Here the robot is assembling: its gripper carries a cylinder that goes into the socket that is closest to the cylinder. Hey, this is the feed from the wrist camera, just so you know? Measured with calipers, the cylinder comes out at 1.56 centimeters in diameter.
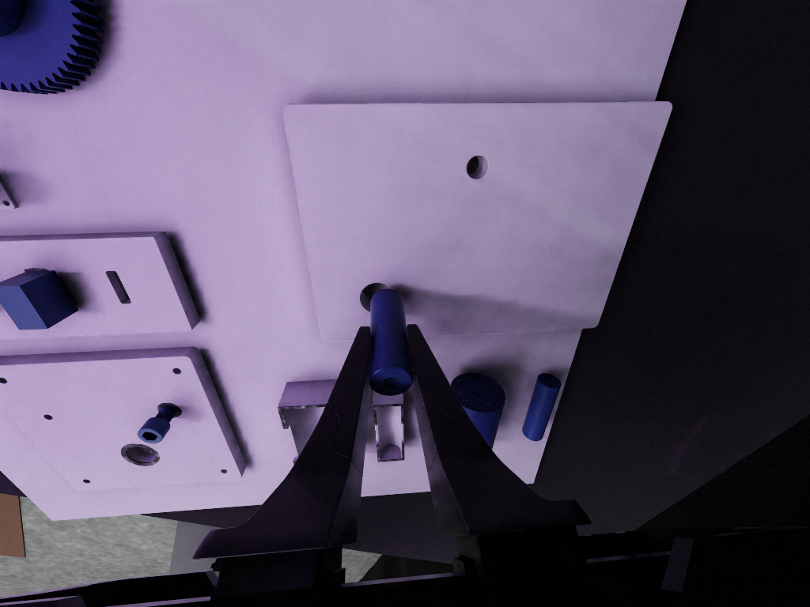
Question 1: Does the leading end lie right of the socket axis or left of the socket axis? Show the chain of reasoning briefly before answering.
Leading end at (387, 301), socket at (377, 298)
Gap along the axis ≈ 4.5 mm
Pushed straight in, it lands at (386, 297)
Its miss has a component of 9.5 px right
Scale that way ≈ 2.04 px/mm
Offset = 9.5 / 2.04 = 4.7 mm
Answer: Right
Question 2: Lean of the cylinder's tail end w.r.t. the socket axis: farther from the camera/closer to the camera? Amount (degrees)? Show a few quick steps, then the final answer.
If it were straight, the cylinder would be seen about 29° from end-on
It's seen about 36° from end-on
Its tail end leans 36 - 29 = 7° farther from the camera, so its leading end points closer to the camera
Answer: 7° farther
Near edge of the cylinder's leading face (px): (386, 288)
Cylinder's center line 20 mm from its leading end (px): (388, 328)
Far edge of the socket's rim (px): (377, 313)
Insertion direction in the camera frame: [-0.07, -0.48, 0.87]
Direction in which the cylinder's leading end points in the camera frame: [-0.08, -0.59, 0.80]
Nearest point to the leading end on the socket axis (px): (377, 303)
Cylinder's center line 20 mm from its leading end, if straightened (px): (388, 324)
